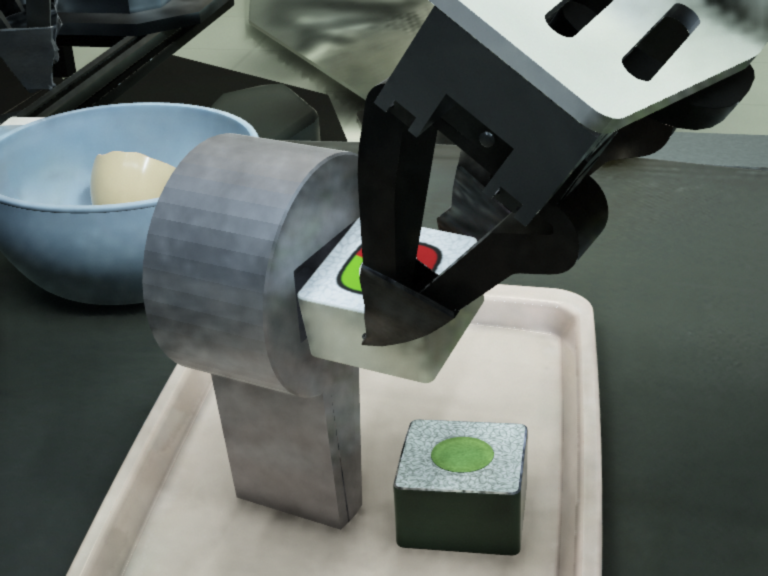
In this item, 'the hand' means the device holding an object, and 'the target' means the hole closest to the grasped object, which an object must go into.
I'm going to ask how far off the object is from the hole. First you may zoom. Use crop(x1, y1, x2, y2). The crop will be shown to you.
crop(180, 160, 440, 420)
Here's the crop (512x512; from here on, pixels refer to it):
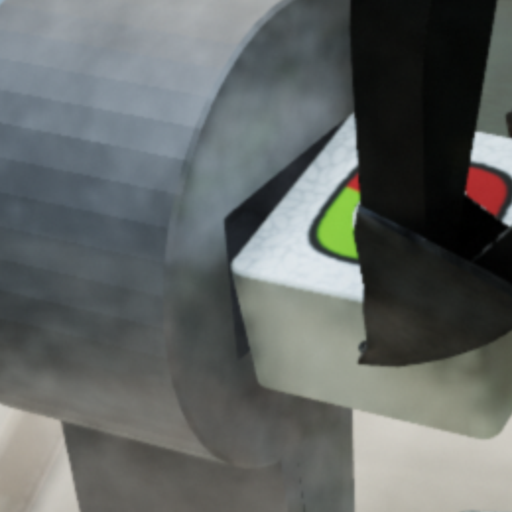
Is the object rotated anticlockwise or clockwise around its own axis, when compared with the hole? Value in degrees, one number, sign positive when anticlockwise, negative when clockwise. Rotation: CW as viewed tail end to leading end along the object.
12
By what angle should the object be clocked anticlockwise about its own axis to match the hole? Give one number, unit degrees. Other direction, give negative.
-12
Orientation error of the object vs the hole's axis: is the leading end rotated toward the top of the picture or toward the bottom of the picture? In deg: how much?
0 degrees
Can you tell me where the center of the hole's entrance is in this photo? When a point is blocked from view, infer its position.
(302, 228)
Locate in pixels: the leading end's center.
(303, 243)
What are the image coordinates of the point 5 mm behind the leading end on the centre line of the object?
(334, 250)
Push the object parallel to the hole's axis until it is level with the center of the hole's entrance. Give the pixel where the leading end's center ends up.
(296, 242)
